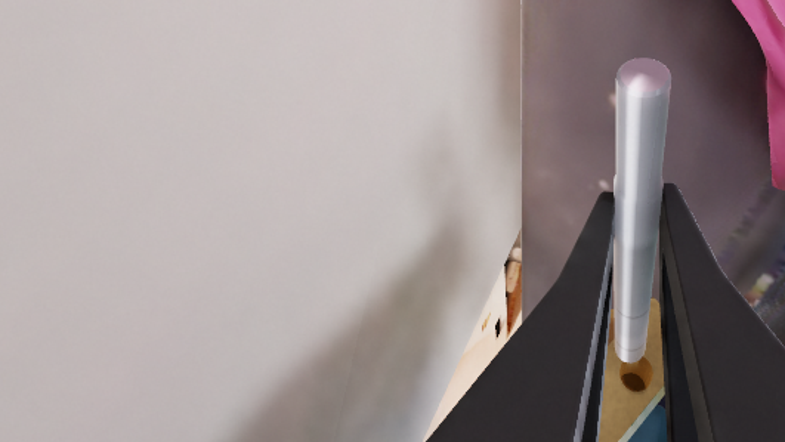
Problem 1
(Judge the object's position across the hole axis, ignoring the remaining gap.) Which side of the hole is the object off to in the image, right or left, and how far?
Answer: Left, 4.7 mm
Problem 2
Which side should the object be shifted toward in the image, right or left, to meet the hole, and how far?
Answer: Right, 4.7 mm
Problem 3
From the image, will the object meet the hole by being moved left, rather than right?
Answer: No
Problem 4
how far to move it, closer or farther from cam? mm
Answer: closer, 2.7 mm
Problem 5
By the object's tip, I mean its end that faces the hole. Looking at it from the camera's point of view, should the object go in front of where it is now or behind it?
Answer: front
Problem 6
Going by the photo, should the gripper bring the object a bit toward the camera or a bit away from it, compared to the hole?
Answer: A bit toward the camera, 2.7 mm.
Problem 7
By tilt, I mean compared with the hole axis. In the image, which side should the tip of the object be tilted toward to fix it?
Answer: Left
